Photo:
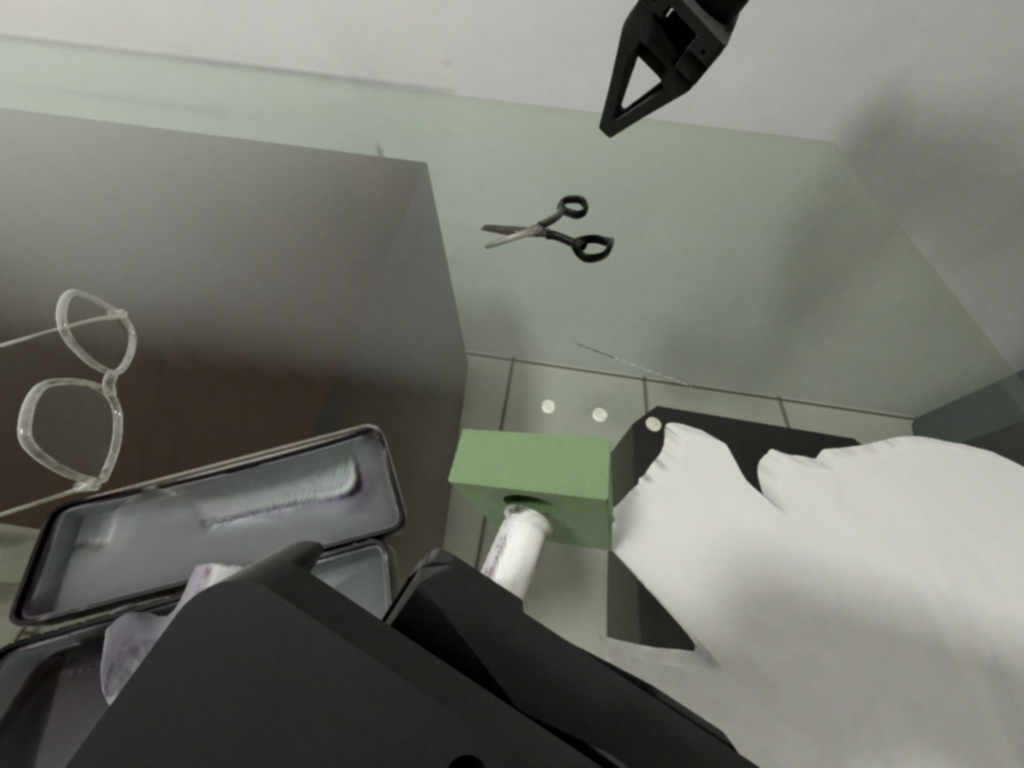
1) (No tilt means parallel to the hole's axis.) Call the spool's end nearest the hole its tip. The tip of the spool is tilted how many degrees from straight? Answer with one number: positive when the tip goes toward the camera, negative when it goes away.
-3°
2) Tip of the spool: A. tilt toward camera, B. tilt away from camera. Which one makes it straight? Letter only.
A
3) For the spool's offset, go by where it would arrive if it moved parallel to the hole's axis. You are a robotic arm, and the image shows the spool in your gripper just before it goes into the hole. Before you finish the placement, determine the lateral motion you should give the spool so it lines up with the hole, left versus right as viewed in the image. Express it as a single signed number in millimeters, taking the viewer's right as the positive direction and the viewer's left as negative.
-1 mm
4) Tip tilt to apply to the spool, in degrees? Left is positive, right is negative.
+12°
